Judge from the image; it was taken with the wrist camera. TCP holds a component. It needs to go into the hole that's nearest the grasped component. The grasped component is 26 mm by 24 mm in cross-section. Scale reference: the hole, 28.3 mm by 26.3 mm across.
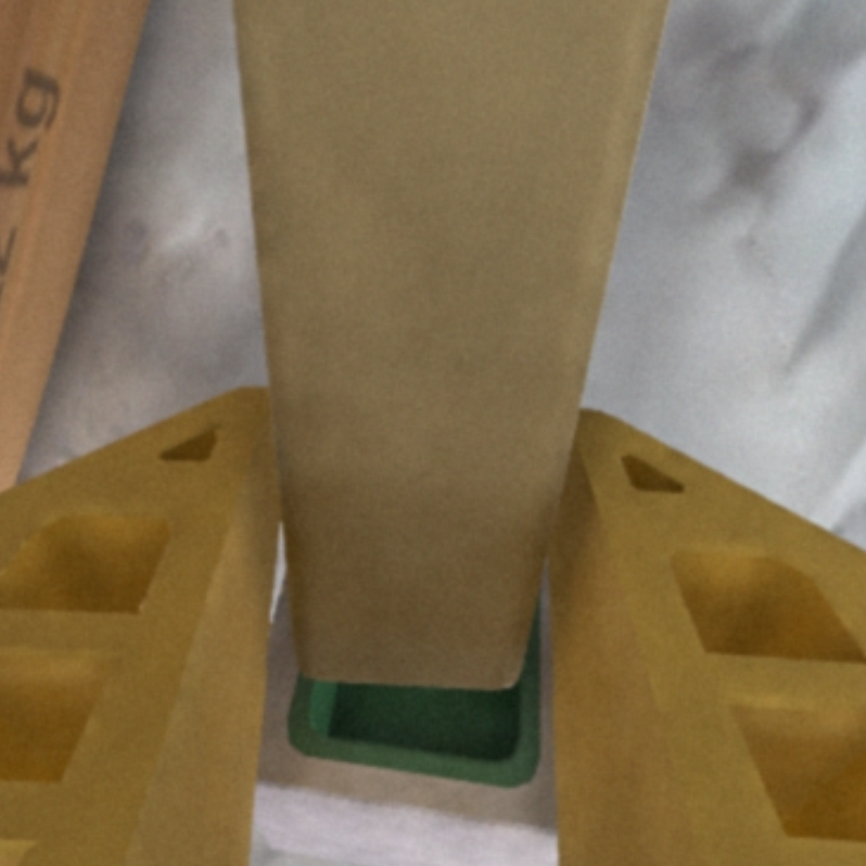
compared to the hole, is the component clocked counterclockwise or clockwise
counterclockwise
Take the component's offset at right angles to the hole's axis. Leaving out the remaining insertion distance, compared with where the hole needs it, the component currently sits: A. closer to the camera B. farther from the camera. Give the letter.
A
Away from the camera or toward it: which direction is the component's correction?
Away from the camera.
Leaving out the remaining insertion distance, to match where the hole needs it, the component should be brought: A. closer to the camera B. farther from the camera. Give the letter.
B
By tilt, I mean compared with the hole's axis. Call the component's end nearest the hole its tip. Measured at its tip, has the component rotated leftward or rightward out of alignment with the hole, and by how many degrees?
Leftward, 8°
